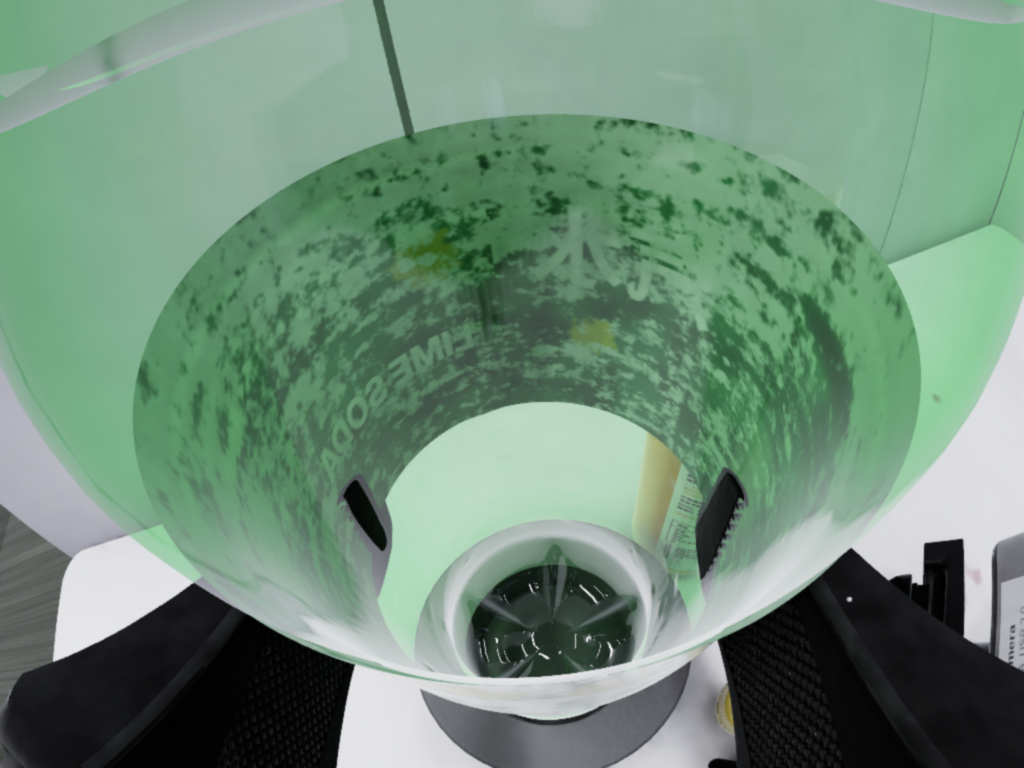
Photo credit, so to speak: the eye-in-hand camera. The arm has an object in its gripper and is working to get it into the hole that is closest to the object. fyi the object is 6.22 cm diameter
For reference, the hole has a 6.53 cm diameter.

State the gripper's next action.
Swing the object's back end 3° left, pivoting on its lower end. Then slide it straight in.

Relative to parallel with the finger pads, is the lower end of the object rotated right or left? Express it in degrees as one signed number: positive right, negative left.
0
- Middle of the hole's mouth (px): (550,642)
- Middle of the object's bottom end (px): (550,639)
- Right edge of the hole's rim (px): (637,634)
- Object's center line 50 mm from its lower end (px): (548,607)
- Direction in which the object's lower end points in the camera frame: [0.09, 0.67, 0.74]
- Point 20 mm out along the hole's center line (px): (546,632)

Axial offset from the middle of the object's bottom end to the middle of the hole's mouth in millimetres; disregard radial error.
Hard to tell from nearly end-on: probably 0 to 15 mm. A side view would settle it.
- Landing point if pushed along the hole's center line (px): (551,641)
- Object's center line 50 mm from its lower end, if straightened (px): (538,605)
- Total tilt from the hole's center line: 3°
